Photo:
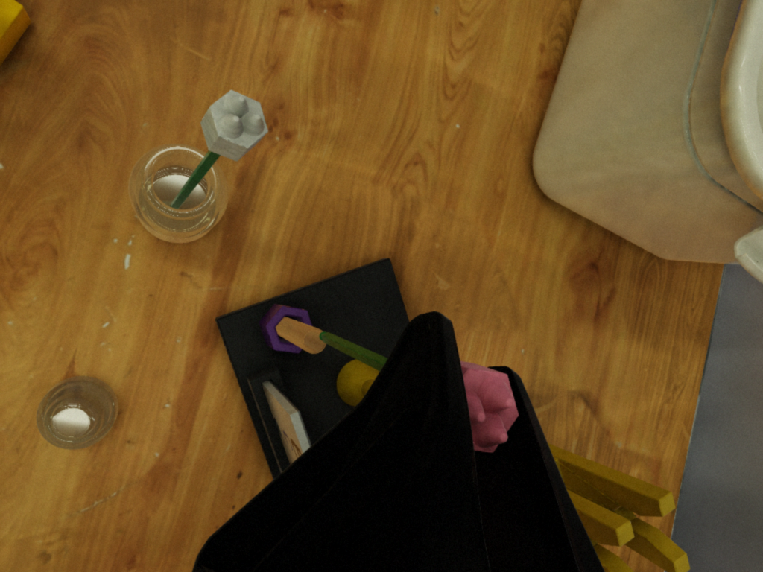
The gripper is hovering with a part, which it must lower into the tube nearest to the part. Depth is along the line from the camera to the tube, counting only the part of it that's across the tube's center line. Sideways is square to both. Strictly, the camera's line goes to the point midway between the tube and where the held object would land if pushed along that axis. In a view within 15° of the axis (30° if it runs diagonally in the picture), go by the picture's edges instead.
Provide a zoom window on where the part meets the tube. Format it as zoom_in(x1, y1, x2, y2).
zoom_in(280, 280, 380, 380)
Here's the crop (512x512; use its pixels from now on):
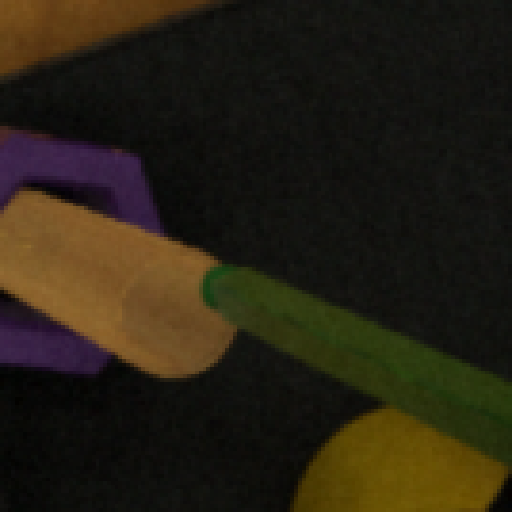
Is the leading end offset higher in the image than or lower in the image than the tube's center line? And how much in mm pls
3.9 mm higher
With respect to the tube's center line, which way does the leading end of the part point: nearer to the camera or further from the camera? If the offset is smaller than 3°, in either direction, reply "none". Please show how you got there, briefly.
If it were straight, the part would be seen about 17° from end-on
It's seen about 17° from end-on
Its back end leans 17 - 17 = 0°
Answer: none
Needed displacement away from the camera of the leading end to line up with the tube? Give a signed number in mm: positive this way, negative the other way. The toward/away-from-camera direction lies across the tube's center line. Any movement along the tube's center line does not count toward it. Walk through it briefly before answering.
Leading end at (218, 285), tube at (176, 312)
Gap along the axis ≈ 3.6 mm
Pushed straight in, it lands at (207, 281)
Its miss has a component of 16.1 px further from the camera
Scale that way ≈ 10.01 px/mm
Offset = 16.1 / 10.01 = 1.6 mm
Answer: -1.6
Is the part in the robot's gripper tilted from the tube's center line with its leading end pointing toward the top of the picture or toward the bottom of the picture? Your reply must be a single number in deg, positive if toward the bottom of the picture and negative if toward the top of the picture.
-1
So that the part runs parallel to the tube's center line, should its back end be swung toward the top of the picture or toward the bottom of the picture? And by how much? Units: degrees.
1° up
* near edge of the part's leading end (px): (198, 276)
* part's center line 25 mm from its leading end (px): (294, 322)
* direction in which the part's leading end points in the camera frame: [-0.37, -0.04, 0.93]
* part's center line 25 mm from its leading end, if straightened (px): (298, 317)
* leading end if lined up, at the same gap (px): (186, 317)
